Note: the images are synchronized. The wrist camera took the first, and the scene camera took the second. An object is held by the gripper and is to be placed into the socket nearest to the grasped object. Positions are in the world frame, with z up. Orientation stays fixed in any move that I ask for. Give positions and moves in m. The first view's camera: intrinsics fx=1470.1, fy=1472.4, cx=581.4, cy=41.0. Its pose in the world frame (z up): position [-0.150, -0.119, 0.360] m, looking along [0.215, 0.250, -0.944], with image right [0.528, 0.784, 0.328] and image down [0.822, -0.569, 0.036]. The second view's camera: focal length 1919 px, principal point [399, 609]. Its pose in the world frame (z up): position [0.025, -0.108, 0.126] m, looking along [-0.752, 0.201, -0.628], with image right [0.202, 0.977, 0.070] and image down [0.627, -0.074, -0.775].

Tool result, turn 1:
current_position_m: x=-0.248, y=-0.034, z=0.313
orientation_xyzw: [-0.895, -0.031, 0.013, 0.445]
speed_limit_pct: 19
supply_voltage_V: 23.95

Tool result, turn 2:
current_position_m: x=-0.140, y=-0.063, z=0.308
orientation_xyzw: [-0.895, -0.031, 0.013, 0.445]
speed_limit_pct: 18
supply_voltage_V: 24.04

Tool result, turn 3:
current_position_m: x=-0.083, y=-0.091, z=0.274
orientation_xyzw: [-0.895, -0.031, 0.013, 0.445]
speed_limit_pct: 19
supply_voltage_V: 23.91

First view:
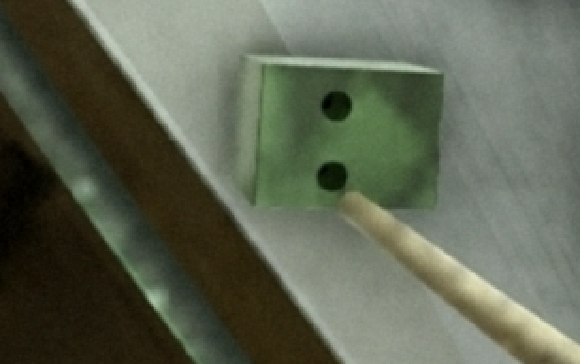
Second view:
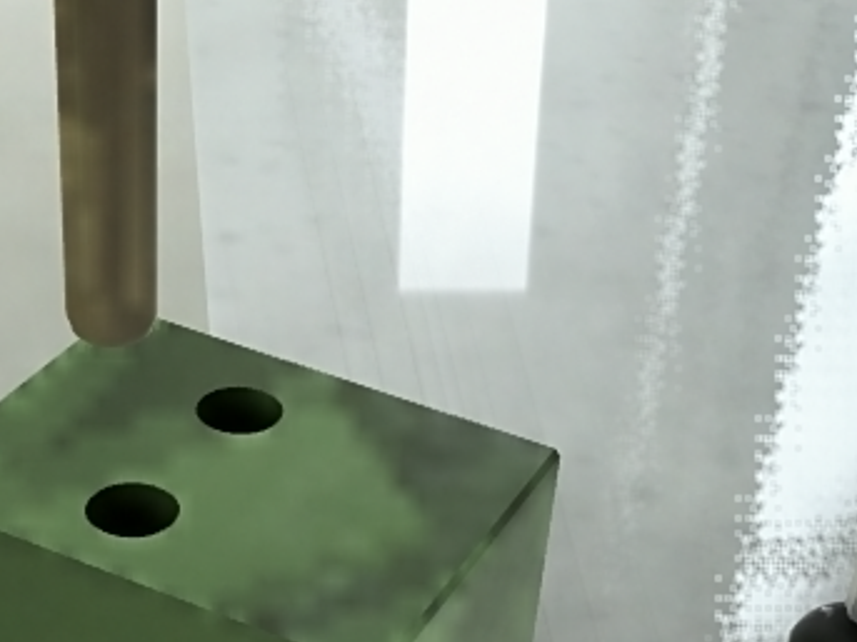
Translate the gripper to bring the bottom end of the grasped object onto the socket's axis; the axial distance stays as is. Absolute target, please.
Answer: x=-0.087, y=-0.090, z=0.274

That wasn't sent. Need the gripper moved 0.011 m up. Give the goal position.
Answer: x=-0.083, y=-0.091, z=0.285
